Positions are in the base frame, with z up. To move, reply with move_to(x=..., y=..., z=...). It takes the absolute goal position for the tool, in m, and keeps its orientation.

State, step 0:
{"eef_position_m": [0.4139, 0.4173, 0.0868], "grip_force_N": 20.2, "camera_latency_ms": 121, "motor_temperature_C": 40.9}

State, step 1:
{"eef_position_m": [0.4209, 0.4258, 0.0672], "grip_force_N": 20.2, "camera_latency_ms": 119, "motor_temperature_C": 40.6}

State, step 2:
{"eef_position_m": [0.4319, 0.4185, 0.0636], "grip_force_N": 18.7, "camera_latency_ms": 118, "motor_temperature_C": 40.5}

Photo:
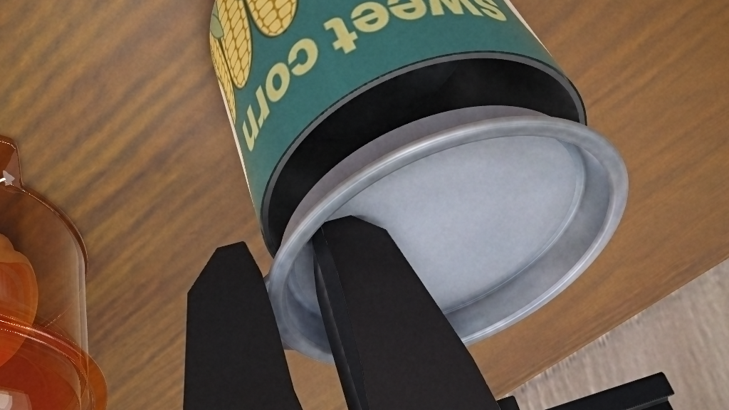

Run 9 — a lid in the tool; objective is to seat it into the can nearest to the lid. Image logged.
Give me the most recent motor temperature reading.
40.5 C

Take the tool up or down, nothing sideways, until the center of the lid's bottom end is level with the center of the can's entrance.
move_to(x=0.4319, y=0.4185, z=0.0552)
